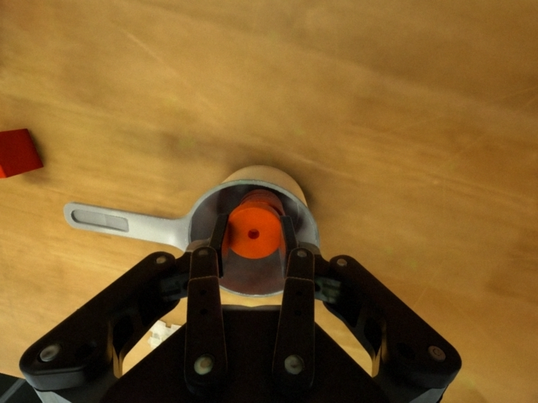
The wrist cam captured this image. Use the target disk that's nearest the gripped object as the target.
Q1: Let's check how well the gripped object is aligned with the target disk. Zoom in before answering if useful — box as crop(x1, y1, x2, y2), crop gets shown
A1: crop(200, 170, 310, 280)
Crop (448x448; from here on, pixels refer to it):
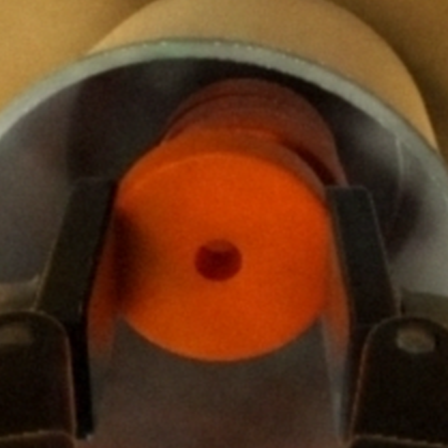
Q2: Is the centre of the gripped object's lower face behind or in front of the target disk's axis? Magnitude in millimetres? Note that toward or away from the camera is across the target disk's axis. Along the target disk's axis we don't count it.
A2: 5.5 mm in front
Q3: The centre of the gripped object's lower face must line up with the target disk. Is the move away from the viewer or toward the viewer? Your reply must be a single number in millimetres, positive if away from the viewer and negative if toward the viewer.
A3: +5.5
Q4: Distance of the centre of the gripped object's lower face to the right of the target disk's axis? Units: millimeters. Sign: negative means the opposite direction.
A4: -3.4
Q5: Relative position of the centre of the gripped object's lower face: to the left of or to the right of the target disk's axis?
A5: left
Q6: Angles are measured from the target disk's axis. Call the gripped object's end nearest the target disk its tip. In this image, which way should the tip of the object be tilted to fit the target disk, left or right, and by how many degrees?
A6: Right, 6 degrees
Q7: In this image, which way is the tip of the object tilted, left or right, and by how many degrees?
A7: Left, 6 degrees
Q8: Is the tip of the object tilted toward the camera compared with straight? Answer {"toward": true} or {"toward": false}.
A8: {"toward": false}
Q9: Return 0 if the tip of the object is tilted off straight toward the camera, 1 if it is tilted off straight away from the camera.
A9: 1
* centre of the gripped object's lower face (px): (221, 232)
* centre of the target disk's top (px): (244, 223)
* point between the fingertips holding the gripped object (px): (222, 230)
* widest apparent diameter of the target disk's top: 208 px
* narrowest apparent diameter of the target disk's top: 182 px
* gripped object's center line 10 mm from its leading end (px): (220, 262)
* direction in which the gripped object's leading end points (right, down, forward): [-0.03, -0.37, 0.93]
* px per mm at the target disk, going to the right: 5.6
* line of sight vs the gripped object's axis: 28°
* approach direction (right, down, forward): [0.08, -0.38, 0.92]
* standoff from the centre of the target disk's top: 15.0 mm
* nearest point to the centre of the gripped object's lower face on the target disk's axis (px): (234, 265)
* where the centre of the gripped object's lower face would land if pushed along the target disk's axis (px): (233, 192)
